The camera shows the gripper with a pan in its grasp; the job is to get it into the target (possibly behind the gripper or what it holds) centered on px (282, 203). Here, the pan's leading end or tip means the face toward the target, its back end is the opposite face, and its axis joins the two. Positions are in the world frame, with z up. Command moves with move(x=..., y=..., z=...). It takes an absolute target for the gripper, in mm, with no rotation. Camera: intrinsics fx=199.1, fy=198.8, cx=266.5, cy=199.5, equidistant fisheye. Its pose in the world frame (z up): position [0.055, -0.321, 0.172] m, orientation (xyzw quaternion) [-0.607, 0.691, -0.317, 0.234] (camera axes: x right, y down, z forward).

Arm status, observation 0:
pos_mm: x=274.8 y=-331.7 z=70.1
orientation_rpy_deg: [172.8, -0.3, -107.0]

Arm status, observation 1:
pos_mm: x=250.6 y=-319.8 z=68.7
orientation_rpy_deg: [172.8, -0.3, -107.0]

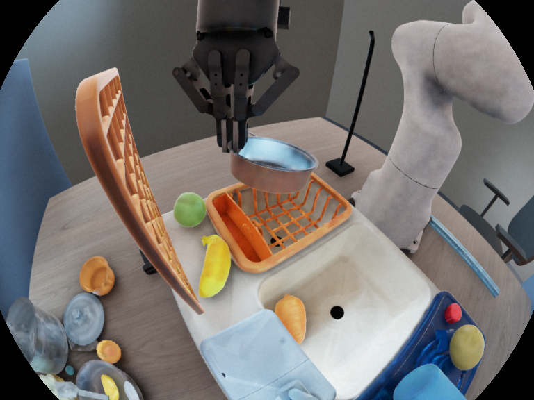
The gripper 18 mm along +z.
move(x=250.6, y=-319.8, z=86.7)
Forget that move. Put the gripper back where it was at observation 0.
move(x=274.8, y=-331.7, z=70.1)
